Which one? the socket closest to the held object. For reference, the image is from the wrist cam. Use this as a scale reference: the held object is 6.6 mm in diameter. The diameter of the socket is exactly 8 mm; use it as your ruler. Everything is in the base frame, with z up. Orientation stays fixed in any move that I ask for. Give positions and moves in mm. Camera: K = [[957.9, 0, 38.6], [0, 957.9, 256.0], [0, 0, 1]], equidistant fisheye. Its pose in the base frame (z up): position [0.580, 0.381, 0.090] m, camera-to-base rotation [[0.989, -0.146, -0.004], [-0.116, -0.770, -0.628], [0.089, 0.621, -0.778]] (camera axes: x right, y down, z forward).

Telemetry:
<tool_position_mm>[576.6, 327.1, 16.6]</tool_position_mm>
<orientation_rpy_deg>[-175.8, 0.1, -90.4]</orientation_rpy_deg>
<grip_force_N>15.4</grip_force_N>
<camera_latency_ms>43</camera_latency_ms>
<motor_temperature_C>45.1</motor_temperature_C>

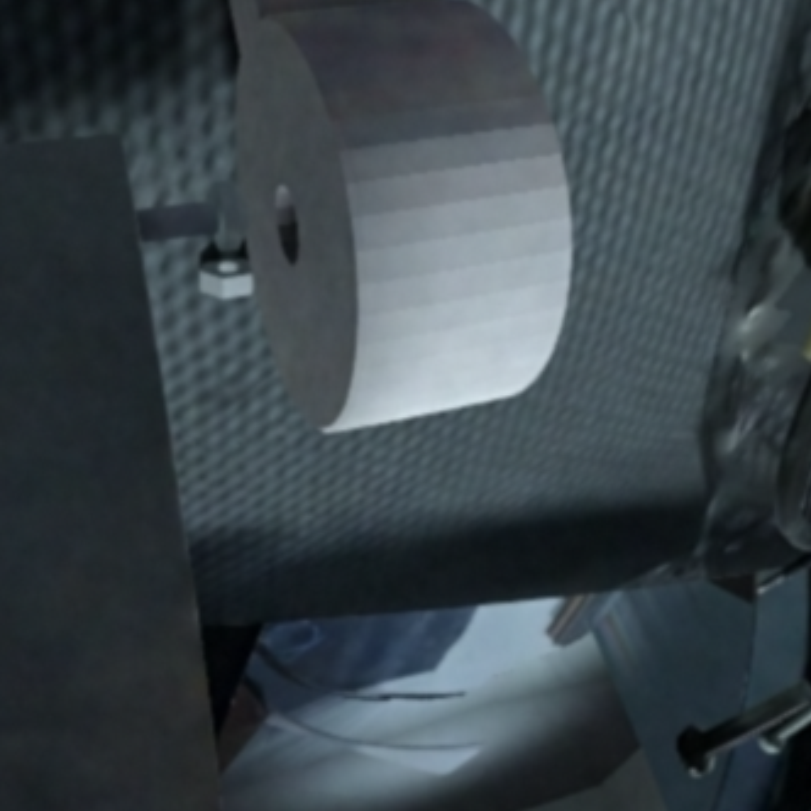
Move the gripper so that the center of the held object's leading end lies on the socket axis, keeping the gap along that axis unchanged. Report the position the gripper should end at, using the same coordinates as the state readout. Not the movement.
[576.6, 323.9, 15.4]
